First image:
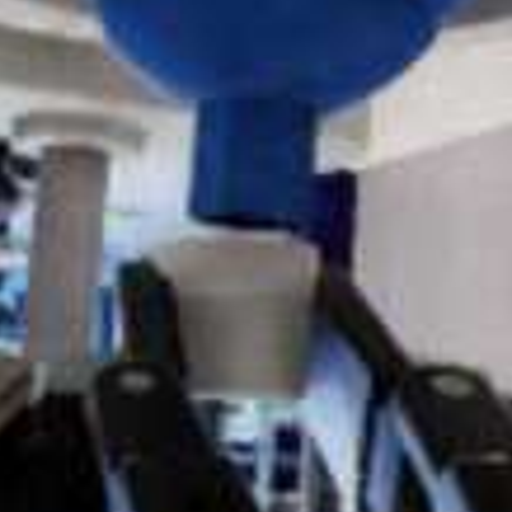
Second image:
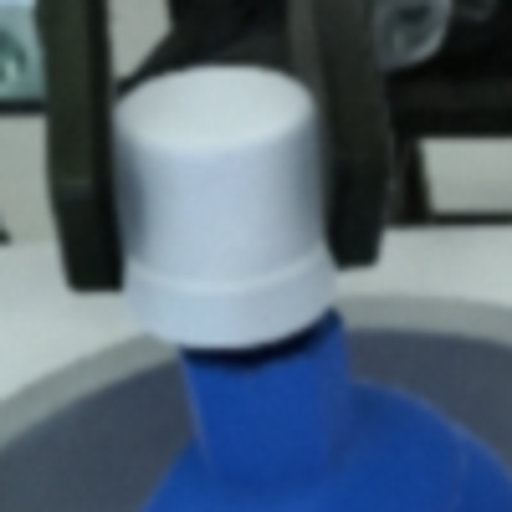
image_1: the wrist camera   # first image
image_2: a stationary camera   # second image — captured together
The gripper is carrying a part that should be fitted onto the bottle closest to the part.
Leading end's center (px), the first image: [233, 248]
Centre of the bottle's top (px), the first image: [248, 223]
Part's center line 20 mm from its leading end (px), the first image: [234, 378]
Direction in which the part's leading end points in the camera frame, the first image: [0.03, -0.98, 0.19]
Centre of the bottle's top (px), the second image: [257, 323]
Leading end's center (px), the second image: [230, 288]
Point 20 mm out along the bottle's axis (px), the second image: [231, 171]
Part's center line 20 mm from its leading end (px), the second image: [215, 128]
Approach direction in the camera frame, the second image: [0.11, 0.77, 0.62]
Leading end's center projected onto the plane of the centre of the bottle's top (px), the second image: [236, 319]
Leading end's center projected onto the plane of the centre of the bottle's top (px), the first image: [235, 220]

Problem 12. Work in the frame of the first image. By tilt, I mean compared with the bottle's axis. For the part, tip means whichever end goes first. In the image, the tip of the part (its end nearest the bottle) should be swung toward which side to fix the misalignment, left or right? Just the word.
right

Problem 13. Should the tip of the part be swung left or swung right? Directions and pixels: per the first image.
It should be swung right.

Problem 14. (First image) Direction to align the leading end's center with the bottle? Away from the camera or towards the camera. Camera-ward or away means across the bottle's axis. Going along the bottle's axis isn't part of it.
Away

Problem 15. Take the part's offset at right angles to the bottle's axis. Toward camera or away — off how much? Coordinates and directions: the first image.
2 mm toward the camera.
